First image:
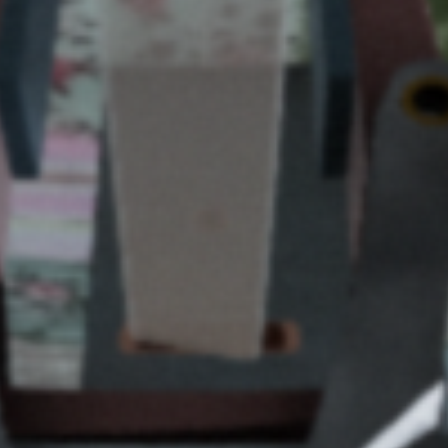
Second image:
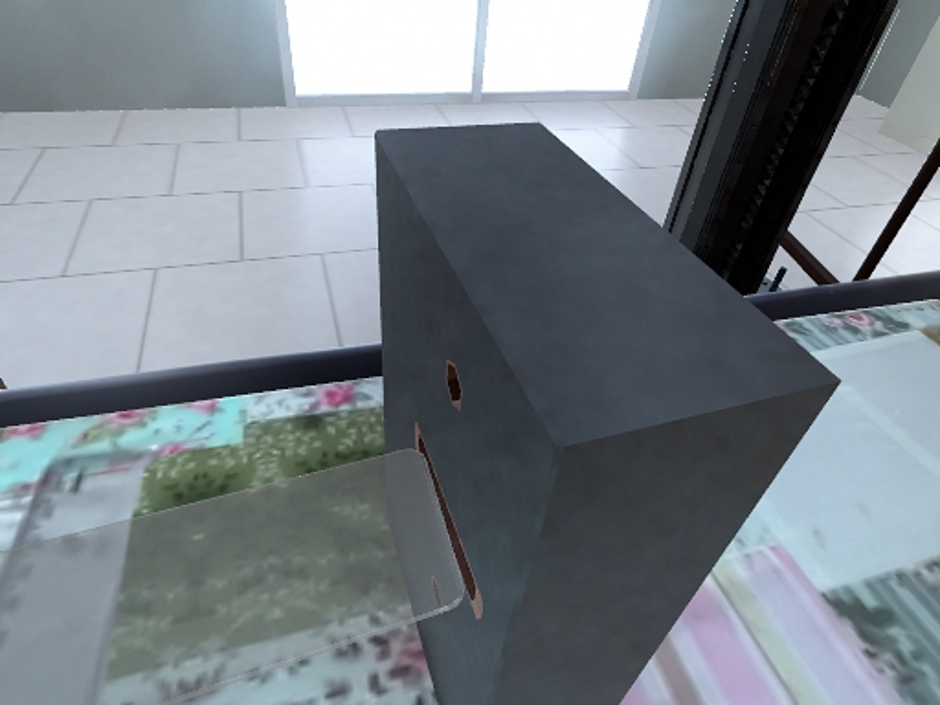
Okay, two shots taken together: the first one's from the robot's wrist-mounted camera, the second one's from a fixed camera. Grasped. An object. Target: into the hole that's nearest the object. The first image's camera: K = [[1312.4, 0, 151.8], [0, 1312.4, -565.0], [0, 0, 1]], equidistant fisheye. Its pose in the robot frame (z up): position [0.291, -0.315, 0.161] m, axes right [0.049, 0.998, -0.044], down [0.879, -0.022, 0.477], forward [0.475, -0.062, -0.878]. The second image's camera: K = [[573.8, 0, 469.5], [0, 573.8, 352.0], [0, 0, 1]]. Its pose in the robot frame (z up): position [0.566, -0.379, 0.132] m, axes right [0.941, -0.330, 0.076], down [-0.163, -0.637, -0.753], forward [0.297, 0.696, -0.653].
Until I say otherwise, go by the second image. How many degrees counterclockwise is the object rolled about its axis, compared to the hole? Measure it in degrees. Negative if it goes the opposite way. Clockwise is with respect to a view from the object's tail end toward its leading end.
-12.0
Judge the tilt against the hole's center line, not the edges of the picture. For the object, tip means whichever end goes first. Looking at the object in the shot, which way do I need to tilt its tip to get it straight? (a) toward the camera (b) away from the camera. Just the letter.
b
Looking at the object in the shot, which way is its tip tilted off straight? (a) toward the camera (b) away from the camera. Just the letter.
a
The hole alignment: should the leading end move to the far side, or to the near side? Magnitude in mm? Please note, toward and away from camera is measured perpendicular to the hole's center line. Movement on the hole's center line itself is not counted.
4.4 mm to the far side
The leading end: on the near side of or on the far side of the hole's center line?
near side
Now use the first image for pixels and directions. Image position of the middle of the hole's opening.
(209, 337)
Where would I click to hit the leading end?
(194, 347)
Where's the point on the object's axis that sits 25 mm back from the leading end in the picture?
(193, 298)
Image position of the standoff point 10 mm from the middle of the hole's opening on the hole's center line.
(208, 321)
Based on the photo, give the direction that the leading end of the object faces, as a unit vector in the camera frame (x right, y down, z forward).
[0.03, 0.92, 0.40]
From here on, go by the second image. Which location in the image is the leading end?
(443, 518)
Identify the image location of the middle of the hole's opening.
(443, 510)
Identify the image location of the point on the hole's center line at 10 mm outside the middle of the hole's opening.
(390, 524)
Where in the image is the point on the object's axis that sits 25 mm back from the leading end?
(300, 560)
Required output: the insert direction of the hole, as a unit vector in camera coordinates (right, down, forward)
[0.94, -0.16, 0.30]
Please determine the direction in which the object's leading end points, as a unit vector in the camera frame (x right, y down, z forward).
[0.95, -0.21, 0.23]
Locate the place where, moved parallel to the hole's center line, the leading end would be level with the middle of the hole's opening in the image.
(450, 516)
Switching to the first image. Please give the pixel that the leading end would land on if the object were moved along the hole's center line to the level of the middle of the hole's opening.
(194, 349)
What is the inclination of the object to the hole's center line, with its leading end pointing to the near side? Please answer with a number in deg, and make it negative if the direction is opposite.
4.7
